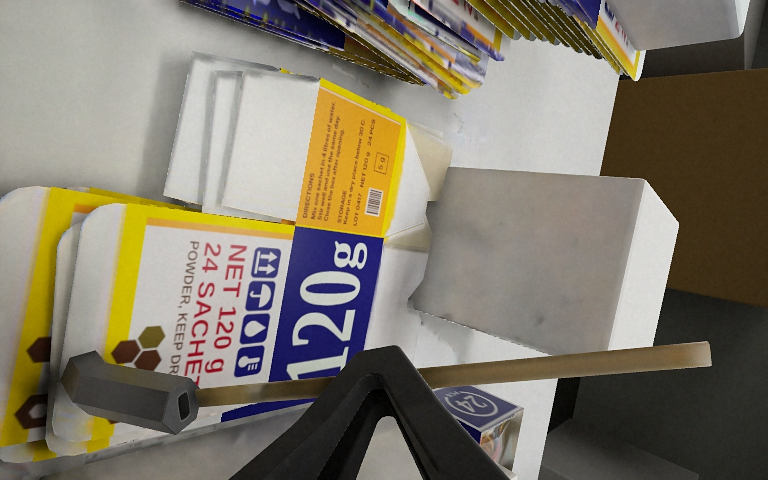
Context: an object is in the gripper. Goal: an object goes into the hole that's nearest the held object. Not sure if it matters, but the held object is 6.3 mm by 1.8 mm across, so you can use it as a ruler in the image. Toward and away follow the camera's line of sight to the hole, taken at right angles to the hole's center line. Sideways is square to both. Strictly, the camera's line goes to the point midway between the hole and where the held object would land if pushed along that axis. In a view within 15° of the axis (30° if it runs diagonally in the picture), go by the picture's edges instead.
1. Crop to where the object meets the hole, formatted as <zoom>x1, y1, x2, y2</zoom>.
<zoom>170, 350, 270, 450</zoom>
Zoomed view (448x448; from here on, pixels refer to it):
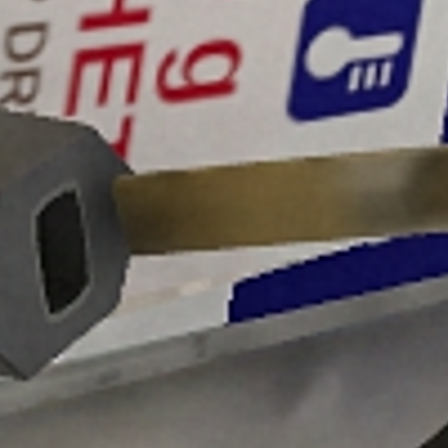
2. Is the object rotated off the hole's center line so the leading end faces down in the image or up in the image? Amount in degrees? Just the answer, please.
down, 12 degrees
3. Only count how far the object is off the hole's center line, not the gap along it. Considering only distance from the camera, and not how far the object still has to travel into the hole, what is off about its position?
It is too far from the camera
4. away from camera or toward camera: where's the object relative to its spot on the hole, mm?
away from camera, 3 mm
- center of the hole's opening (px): (62, 251)
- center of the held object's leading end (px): (128, 215)
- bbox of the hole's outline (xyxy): [36, 189, 88, 313]
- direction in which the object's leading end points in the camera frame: [-0.96, 0.16, 0.24]
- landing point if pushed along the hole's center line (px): (104, 210)
